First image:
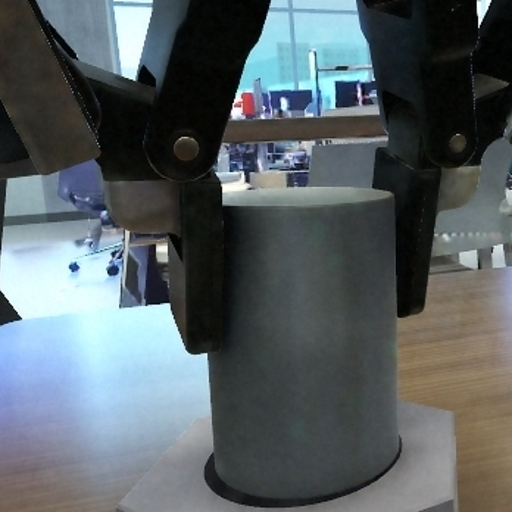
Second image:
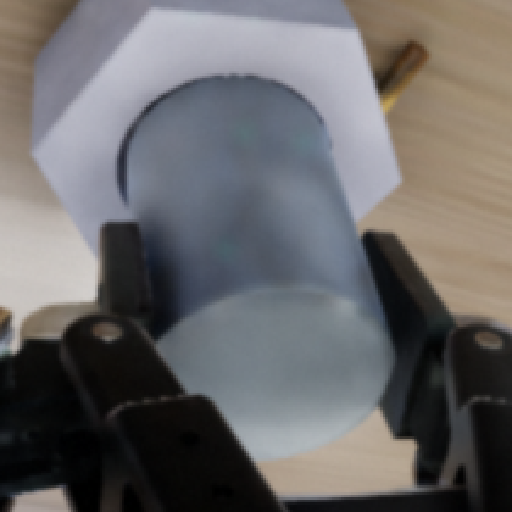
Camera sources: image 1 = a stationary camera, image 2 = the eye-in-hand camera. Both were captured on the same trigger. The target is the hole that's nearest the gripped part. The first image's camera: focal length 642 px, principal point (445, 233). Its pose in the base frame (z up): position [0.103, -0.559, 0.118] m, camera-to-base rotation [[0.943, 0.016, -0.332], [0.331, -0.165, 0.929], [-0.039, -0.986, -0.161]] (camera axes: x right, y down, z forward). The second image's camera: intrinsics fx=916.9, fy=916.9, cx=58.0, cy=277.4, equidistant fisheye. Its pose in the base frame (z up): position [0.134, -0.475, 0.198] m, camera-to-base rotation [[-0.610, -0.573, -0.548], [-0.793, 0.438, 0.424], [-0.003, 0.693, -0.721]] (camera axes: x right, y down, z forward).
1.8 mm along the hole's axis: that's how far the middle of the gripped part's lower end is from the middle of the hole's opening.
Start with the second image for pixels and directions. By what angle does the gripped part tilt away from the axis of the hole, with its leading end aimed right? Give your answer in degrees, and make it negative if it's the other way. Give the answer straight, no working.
1
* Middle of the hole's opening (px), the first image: (306, 452)
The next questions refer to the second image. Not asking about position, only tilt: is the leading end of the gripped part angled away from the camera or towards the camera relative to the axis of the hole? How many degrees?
1 degree away
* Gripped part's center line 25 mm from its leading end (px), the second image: (242, 238)
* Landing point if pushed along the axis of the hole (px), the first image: (310, 456)
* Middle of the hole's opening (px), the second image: (225, 167)
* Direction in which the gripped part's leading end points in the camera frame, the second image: [0.03, -0.68, 0.73]
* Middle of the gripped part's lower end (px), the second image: (227, 162)
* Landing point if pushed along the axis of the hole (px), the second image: (226, 158)
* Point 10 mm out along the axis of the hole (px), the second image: (231, 196)
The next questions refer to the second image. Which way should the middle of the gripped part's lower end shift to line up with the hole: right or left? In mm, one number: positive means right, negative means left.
-1
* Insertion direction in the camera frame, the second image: [0.00, -0.69, 0.72]
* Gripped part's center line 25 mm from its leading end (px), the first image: (305, 351)
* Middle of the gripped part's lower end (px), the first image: (309, 449)
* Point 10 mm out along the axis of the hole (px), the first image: (303, 413)
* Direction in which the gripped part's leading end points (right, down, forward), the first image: [0.01, 0.99, 0.16]
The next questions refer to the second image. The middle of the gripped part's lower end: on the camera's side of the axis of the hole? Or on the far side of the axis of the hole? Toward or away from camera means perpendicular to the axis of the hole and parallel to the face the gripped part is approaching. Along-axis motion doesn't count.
Camera's side
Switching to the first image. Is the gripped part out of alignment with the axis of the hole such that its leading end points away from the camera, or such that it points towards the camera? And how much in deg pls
0 degrees
